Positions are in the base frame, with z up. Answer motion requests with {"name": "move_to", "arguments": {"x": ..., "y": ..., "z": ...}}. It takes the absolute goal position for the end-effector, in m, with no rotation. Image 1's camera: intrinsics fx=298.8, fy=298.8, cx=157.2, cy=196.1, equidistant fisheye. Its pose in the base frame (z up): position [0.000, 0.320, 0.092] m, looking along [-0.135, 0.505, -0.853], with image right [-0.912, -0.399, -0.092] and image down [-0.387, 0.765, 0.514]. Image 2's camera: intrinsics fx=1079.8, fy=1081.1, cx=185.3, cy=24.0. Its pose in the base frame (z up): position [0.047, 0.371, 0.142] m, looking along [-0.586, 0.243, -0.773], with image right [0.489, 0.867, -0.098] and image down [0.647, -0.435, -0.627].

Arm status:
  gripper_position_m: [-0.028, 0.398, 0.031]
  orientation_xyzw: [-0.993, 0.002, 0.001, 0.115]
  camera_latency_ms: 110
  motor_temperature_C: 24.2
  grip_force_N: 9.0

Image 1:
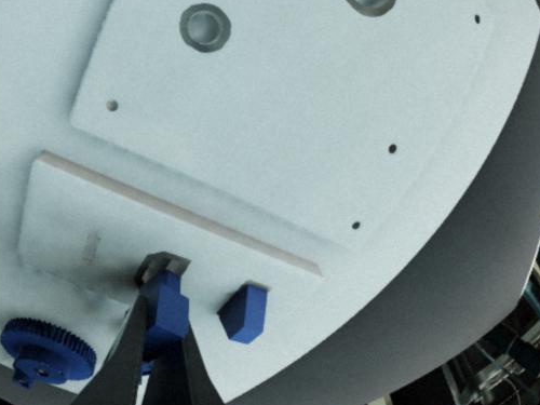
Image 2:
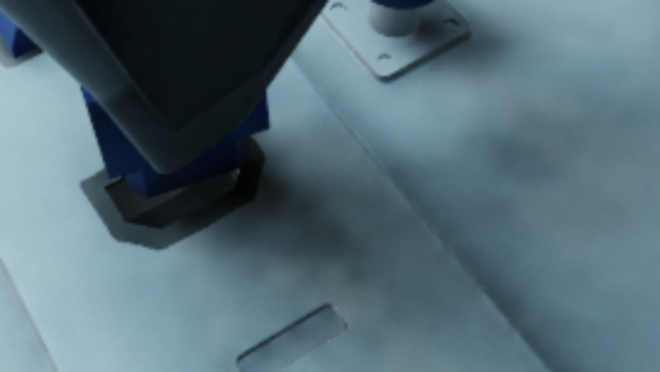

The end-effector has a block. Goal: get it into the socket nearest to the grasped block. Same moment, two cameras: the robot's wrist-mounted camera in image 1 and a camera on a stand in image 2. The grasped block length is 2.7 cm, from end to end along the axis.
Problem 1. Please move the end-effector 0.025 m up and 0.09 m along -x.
{"name": "move_to", "arguments": {"x": -0.118, "y": 0.398, "z": 0.056}}
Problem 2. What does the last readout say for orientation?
[-0.993, 0.002, 0.001, 0.115]
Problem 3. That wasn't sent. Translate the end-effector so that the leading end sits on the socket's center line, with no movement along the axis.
{"name": "move_to", "arguments": {"x": -0.027, "y": 0.396, "z": 0.031}}
